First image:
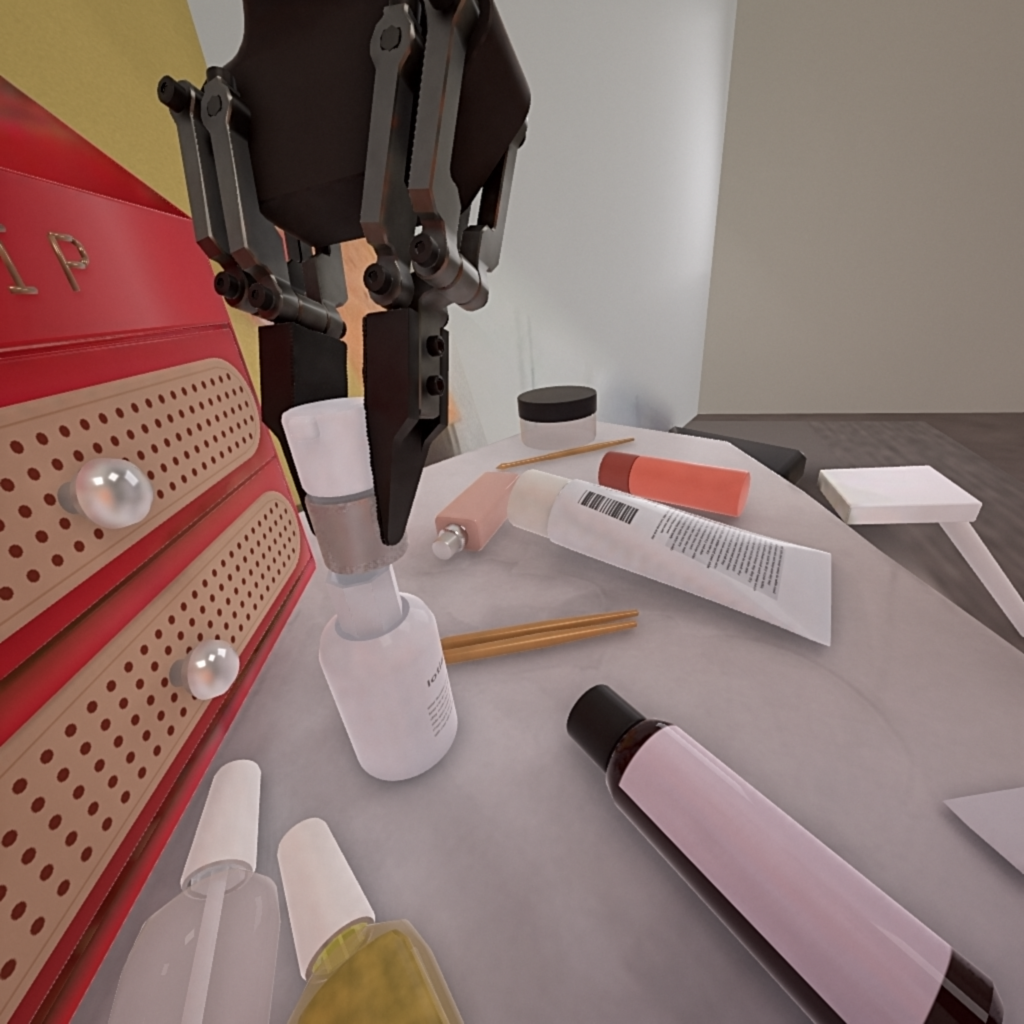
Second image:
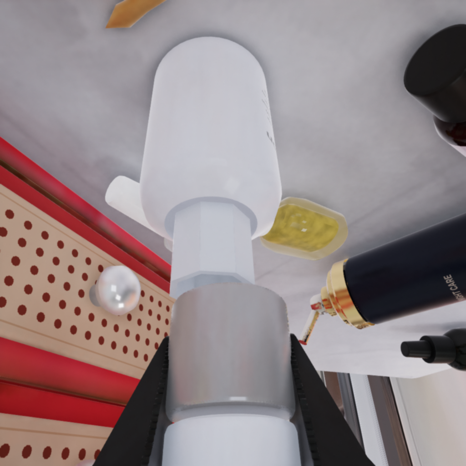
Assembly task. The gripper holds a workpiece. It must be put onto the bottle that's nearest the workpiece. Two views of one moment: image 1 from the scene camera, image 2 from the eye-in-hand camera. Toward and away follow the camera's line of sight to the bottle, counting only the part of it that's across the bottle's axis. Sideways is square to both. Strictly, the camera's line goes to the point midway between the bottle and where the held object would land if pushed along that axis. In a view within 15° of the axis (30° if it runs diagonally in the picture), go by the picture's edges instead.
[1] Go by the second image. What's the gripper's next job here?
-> Swing the workpiece's back end 2.3° away from the camera, pivoting on its leading end. Move the workpiece 4 mm left and 2 mm away from the camera. Then slide it straight on.
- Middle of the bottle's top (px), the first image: [358, 568]
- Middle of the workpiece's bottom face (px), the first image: [368, 553]
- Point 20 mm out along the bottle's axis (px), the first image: [341, 511]
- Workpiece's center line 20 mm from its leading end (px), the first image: [352, 493]
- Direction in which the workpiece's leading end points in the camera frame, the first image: [0.10, 0.91, 0.41]
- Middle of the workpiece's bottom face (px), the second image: [229, 307]
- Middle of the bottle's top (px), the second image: [211, 290]
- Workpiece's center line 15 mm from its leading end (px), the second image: [230, 378]
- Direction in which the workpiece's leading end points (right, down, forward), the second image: [-0.02, -0.80, 0.60]
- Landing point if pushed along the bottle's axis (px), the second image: [228, 287]
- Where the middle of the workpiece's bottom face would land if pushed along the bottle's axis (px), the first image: [372, 567]
